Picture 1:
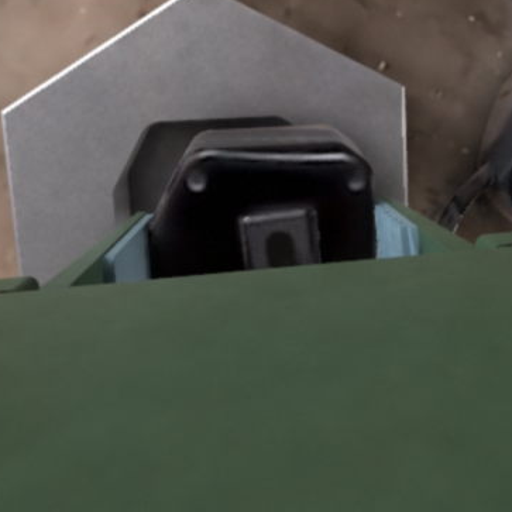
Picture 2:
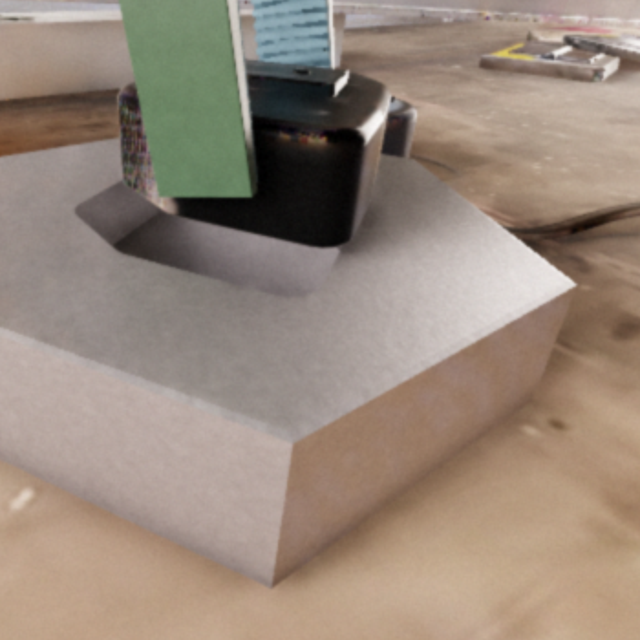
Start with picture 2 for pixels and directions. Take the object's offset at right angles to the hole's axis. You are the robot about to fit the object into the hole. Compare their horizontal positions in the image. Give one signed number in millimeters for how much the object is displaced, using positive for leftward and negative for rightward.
-8.9 mm

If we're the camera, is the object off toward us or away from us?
away from us
